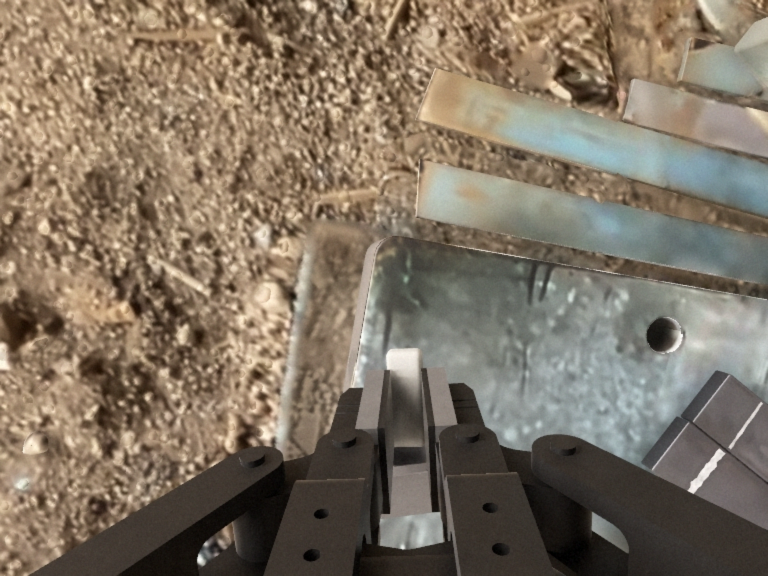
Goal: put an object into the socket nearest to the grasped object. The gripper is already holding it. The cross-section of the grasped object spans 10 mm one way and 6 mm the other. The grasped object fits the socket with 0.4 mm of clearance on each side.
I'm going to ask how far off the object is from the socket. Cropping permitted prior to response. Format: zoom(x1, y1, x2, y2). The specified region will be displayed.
zoom(310, 280, 520, 490)
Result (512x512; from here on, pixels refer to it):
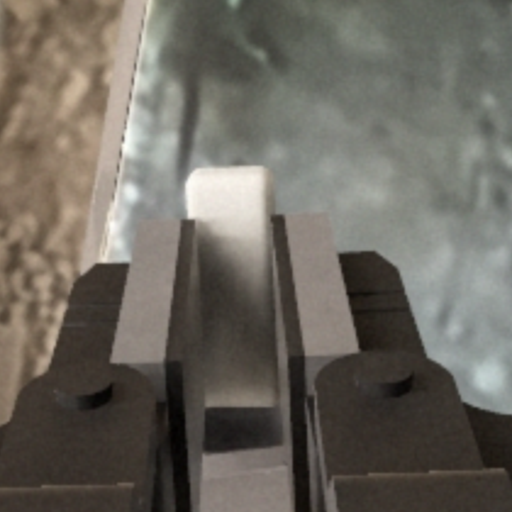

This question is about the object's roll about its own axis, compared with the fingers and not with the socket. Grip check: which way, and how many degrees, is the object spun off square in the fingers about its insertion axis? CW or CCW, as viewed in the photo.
CW 6°

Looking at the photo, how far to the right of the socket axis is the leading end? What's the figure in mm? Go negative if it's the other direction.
0.4

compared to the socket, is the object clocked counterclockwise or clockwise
clockwise

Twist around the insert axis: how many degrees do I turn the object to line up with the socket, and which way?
12°, counterclockwise

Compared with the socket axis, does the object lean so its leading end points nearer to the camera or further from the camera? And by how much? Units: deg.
Nearer, 27 degrees

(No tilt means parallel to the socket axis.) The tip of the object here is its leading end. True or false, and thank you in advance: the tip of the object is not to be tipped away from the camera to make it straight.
False

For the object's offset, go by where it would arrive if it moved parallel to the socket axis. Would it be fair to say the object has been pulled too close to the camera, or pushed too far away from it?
pulled

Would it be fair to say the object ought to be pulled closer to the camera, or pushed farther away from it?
pushed
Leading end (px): (242, 400)
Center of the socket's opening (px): (240, 426)
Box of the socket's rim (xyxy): [193, 399, 288, 454]
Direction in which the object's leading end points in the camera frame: [0.06, 0.99, 0.10]
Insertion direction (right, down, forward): [0.06, 0.84, 0.54]
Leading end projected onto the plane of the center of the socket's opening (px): (244, 443)
